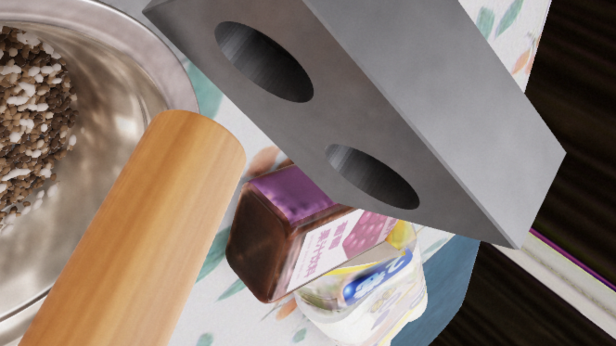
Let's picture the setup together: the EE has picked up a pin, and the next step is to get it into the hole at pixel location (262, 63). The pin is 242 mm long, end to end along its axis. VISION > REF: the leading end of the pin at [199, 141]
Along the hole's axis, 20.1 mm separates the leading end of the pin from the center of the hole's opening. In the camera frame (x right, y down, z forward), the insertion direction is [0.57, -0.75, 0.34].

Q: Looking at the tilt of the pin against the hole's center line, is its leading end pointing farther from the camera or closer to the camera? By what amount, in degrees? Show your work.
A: If it were straight, the pin would be seen about 78° from end-on
It's seen about 60° from end-on
Its tail end leans 78 - 60 = 18° closer to the camera, so its leading end points farther from the camera
So: farther, 18°
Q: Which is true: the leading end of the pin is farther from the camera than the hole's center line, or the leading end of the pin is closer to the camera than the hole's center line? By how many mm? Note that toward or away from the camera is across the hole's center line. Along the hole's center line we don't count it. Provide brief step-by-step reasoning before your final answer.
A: Leading end at [199, 141], hole at [262, 63]
Gap along the axis ≈ 20.1 mm
Pushed straight in, it lands at [244, 83]
Its miss has a component of 26.8 px farther from the camera
Scale that way ≈ 1.43 px/mm
Offset = 26.8 / 1.43 = 18.7 mm
So: farther, 18.7 mm
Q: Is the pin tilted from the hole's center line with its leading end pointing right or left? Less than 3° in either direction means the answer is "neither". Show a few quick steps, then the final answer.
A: Leading end at [199, 141]
50 mm back along its center line: [100, 333]
If it were straight, that would be at [66, 314]
The difference has a component of 36.8 px right
At about 4.67 px/mm, that's 36.8 / 4.67 = 7.9 mm
Its tail end leans asin(7.9 / 50) = 9° that way, so its leading end points left
So: left
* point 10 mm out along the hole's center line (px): [238, 95]
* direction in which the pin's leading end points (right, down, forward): [0.34, -0.72, 0.61]
